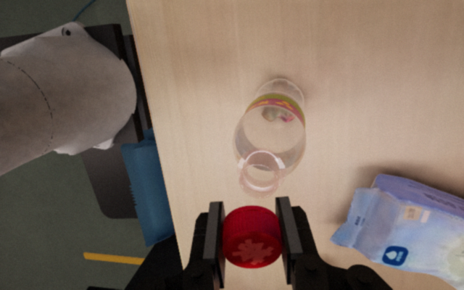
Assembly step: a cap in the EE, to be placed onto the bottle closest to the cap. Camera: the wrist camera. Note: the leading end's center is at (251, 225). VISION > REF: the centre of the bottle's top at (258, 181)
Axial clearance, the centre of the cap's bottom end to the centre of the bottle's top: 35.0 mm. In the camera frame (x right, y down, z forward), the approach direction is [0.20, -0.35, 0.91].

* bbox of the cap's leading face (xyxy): [223, 205, 279, 243]
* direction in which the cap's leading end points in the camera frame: [0.00, -0.55, 0.83]
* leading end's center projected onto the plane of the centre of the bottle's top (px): (258, 191)

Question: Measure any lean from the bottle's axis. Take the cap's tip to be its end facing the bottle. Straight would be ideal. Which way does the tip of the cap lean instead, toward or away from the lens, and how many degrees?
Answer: Toward the lens, 11°

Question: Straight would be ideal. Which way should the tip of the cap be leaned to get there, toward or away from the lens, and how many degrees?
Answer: Away from the lens, 11°

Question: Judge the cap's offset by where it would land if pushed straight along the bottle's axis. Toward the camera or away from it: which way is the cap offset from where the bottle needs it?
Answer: Away

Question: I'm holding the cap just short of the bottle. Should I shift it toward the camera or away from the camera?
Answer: I should shift it toward the camera.

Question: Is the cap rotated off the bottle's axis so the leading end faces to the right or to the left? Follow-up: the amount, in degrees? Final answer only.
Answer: 13° left

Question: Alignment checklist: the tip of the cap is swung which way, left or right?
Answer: left
